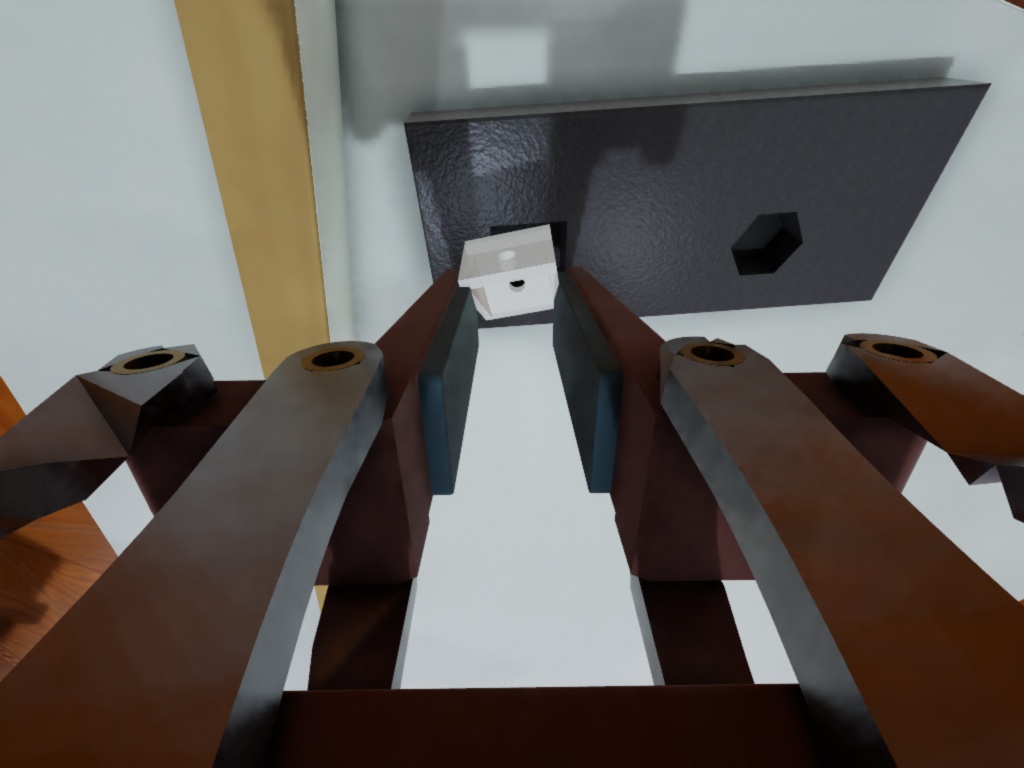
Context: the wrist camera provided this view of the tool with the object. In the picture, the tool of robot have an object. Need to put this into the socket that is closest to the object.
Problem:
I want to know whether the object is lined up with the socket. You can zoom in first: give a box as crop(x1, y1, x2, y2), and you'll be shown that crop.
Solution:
crop(410, 160, 660, 410)
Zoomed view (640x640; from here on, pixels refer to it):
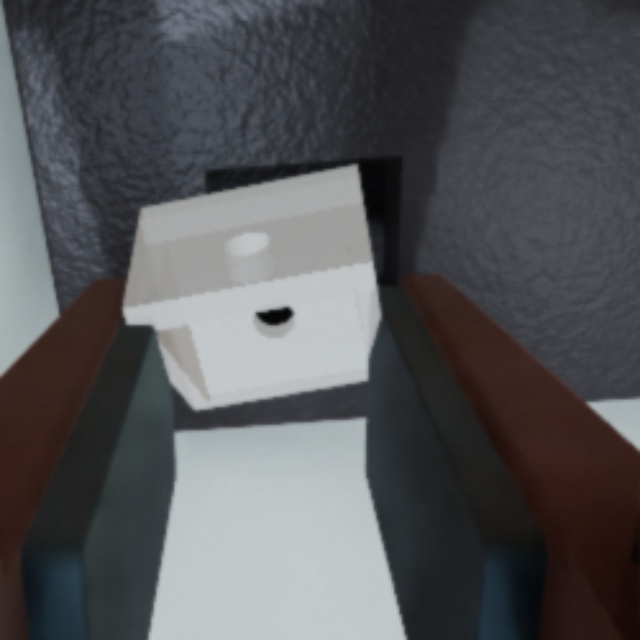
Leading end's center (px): (270, 289)
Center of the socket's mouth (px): (305, 261)
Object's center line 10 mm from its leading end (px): (271, 341)
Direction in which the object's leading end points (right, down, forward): [0.00, -0.67, 0.74]
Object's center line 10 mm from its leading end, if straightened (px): (277, 337)
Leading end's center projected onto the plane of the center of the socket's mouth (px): (261, 224)

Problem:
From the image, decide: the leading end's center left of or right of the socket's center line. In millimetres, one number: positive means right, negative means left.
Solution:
-4

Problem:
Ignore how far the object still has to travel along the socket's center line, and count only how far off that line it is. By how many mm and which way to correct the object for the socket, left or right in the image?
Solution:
4 mm right

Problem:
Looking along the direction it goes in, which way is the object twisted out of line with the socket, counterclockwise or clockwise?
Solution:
It's twisted 9° counterclockwise out of line.

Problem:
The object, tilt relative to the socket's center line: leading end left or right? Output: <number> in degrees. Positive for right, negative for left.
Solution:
3

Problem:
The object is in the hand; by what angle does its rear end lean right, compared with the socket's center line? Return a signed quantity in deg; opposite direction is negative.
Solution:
-3

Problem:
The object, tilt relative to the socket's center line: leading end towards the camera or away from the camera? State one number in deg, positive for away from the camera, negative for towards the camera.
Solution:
-2

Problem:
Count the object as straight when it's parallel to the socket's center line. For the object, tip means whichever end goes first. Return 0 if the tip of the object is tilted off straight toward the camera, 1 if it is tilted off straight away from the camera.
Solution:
0

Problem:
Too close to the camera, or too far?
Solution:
Too close.
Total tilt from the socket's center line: 4°
